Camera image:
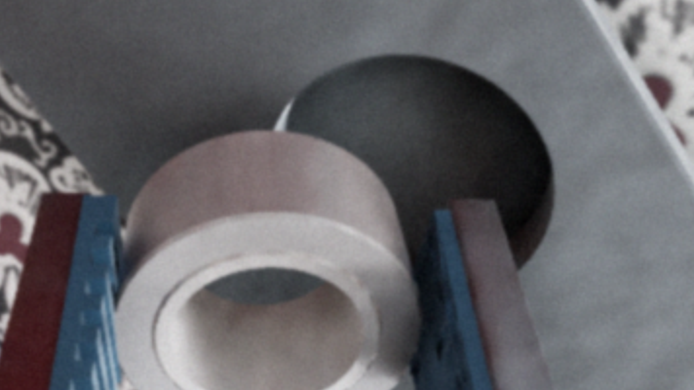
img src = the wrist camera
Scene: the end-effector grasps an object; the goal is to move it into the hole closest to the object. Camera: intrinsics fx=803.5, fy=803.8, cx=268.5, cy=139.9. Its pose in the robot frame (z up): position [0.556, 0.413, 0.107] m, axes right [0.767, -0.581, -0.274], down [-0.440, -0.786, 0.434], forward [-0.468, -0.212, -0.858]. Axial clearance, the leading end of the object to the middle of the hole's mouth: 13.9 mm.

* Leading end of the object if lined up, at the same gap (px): (390, 238)
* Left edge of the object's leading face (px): (127, 218)
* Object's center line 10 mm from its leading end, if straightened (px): (242, 284)

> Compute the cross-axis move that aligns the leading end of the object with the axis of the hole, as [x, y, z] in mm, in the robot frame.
[17.2, -7.6, 0.0]

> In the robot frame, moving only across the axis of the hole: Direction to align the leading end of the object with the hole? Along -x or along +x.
+x
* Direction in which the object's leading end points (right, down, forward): [-0.04, -0.54, 0.84]

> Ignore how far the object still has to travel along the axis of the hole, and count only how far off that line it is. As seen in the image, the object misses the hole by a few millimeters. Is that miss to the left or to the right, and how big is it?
To the left, 16.4 mm

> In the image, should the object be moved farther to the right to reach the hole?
Yes

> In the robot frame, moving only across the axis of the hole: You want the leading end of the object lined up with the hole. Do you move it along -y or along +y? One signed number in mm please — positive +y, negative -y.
-7.6

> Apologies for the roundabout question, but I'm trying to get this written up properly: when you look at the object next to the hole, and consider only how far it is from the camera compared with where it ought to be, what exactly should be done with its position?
Move it closer to the camera

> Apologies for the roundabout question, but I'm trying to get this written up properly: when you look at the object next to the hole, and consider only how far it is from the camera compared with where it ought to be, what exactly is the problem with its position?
It's too far from the camera

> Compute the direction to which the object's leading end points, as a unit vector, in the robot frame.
[-0.19, 0.27, -0.95]
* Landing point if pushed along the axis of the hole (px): (287, 196)
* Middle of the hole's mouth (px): (403, 189)
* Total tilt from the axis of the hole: 19°
